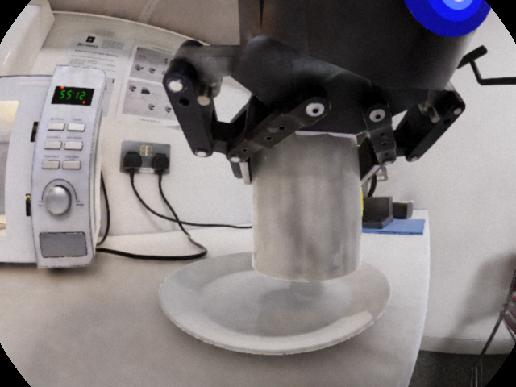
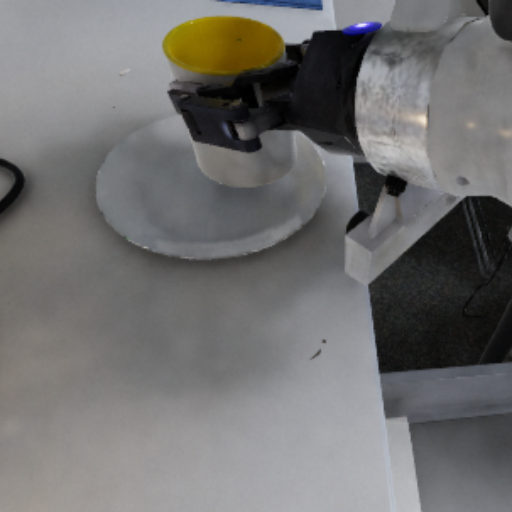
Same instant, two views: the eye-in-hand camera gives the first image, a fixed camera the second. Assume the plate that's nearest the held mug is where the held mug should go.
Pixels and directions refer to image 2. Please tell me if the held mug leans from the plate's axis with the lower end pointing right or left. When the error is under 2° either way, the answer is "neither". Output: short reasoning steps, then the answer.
Lower end at [248, 156]
50 mm back along its center line: [237, 103]
If it were straight, that would be at [238, 104]
The difference has a component of 1.2 px left
At about 1.35 px/mm, that's 1.2 / 1.35 = 0.9 mm
Its top leans asin(0.9 / 50) = 1° that way, so its lower end points right
Answer: neither
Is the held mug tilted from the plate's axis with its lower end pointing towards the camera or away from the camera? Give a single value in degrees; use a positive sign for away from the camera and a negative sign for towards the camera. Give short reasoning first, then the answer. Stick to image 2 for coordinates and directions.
If it were straight, the held mug would be seen about 51° from end-on
It's seen about 53° from end-on
Its top leans 53 - 51 = 2° away from the camera, so its lower end points towards the camera
Answer: -2
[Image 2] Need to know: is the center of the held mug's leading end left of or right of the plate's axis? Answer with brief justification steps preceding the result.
Lower end at [248, 156], plate at [217, 174]
Gap along the axis ≈ 16.2 mm
Pushed straight in, it lands at [251, 171]
Its miss has a component of 34.0 px right
Scale that way ≈ 1.2 px/mm
Offset = 34.0 / 1.2 = 28.3 mm
Answer: right
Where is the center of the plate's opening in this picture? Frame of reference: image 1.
[275, 277]
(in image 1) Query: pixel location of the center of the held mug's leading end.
[306, 263]
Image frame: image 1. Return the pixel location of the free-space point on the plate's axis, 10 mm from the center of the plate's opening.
[274, 266]
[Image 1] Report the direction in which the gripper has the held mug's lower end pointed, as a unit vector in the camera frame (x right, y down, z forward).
[0.02, 1.00, -0.07]
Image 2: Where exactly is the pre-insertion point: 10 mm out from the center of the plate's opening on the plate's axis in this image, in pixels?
[215, 165]
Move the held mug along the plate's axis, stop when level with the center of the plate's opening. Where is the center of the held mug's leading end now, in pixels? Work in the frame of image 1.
[306, 283]
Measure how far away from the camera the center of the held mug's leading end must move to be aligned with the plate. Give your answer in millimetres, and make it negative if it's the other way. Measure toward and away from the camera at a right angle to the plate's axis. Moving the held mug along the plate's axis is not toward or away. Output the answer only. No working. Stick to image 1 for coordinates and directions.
13.2
